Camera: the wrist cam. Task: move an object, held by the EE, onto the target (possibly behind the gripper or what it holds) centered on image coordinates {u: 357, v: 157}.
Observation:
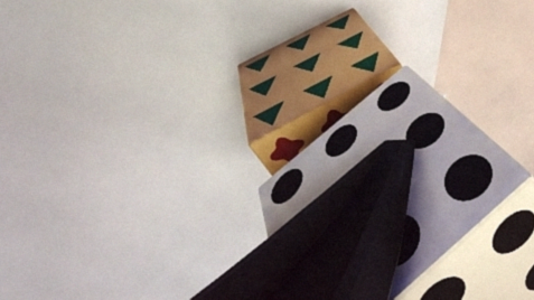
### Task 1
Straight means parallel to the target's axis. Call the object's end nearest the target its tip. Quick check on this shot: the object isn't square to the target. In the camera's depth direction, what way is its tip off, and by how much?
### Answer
Away from the camera, 4°
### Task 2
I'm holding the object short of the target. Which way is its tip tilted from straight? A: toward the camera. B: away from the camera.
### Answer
B
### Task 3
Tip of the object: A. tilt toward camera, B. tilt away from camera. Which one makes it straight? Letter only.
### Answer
A
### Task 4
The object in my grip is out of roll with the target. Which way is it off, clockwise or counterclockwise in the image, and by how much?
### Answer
Counterclockwise, by 12°.
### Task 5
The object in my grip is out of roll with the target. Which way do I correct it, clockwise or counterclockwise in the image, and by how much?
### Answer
Clockwise, by 12°.
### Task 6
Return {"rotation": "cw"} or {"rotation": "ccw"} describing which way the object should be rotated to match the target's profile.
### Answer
{"rotation": "cw"}
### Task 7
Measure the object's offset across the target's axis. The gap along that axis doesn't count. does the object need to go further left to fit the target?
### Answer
yes
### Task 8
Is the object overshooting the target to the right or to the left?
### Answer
right
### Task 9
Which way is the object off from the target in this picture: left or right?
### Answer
right
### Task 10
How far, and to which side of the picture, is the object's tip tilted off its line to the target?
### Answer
3° to the left
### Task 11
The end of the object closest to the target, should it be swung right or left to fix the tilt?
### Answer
It should be swung right.
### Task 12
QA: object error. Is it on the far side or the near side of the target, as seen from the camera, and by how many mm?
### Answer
Near side, 4.1 mm
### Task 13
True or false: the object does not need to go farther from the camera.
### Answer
False
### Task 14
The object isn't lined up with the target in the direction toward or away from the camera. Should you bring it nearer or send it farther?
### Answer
Farther
